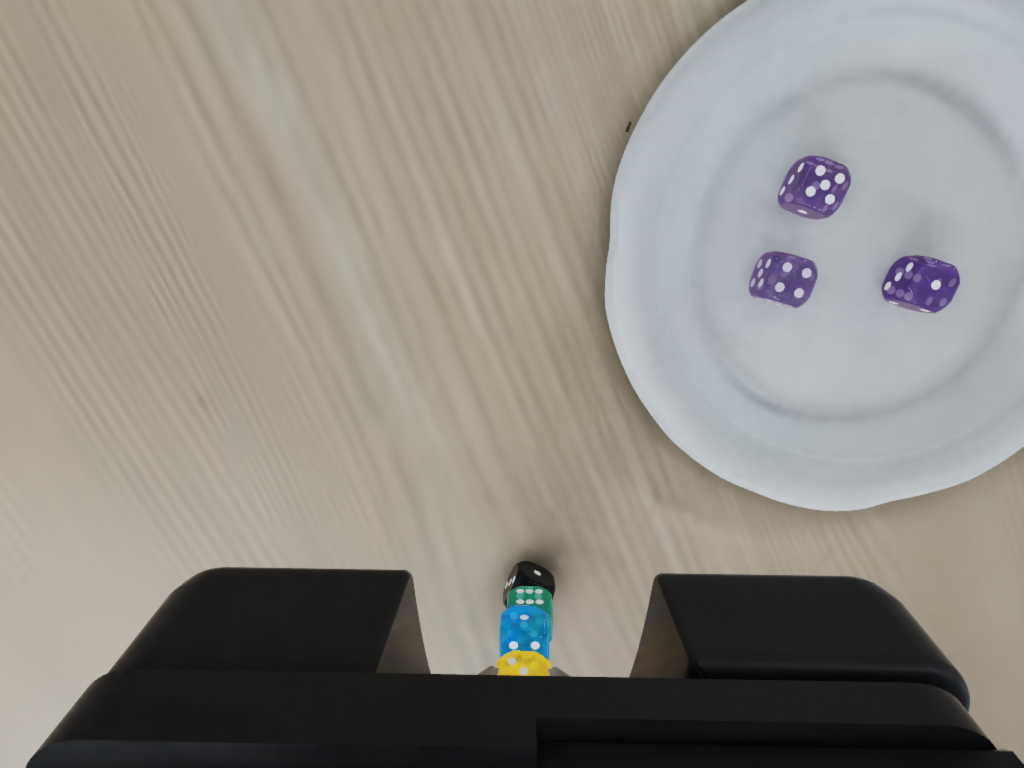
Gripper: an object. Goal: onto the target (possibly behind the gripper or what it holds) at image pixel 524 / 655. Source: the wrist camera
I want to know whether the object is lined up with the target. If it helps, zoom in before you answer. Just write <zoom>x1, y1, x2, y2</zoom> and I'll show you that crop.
<zoom>460, 610, 570, 720</zoom>
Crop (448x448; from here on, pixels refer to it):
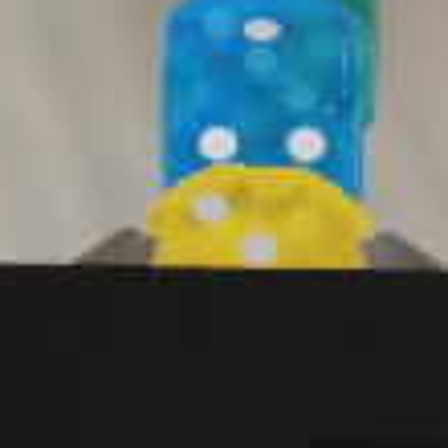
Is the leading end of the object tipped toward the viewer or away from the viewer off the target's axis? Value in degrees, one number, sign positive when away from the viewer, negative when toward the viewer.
-12.8
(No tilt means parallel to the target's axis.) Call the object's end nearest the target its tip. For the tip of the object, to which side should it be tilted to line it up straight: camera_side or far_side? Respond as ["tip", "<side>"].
["tip", "far_side"]
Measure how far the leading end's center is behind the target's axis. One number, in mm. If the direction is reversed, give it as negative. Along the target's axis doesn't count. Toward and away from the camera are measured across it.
-2
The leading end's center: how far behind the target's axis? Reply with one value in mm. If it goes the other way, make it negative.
-2
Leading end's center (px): (256, 233)
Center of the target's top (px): (262, 183)
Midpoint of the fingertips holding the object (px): (244, 293)
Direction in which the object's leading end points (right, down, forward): [0.02, -0.40, 0.91]
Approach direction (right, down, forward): [0.01, -0.19, 0.98]
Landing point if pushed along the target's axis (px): (255, 160)
